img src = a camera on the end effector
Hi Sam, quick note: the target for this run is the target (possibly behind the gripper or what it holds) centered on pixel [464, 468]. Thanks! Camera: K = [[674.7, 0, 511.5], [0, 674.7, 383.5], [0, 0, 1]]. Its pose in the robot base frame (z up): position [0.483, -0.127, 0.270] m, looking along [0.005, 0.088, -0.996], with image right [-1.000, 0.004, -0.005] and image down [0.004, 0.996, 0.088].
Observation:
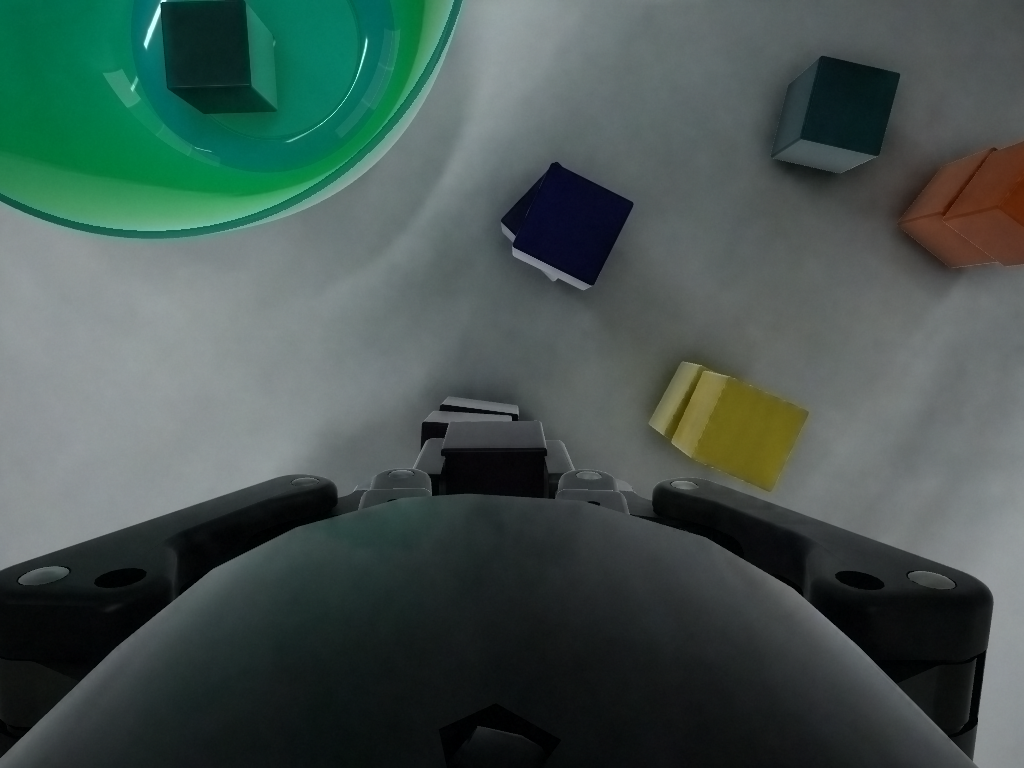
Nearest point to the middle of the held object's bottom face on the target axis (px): (463, 471)
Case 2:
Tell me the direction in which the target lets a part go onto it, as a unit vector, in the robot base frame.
[0.00, 0.00, -1.00]
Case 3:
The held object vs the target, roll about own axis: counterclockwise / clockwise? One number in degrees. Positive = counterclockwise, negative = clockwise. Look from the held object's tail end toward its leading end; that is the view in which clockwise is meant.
4
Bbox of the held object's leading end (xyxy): [448, 420, 541, 507]
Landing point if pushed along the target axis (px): (495, 462)
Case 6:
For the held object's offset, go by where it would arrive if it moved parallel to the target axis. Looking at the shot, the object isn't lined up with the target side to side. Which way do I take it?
Left
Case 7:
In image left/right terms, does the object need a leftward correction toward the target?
Yes
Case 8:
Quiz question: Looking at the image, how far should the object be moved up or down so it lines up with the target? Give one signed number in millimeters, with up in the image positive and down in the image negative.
-2.0 mm
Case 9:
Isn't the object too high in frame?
Yes
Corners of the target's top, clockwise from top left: (421, 421), (512, 427), (506, 516), (416, 510)
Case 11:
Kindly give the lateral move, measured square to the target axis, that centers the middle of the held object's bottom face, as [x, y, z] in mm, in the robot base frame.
[9.1, 2.0, 0.0]
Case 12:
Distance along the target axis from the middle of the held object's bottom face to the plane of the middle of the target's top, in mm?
Unclear from nearly end-on: probably 0 to 18 mm. A side view would help.
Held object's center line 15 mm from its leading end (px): (495, 483)
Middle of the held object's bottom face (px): (495, 464)
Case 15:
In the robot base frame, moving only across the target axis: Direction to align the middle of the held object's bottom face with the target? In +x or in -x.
+x
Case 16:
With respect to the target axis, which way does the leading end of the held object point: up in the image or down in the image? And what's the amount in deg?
Up, 7 degrees
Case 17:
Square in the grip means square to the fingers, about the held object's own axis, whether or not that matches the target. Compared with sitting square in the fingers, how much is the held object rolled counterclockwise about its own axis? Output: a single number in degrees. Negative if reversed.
1
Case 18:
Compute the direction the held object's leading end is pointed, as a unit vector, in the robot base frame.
[0.02, -0.13, -0.99]
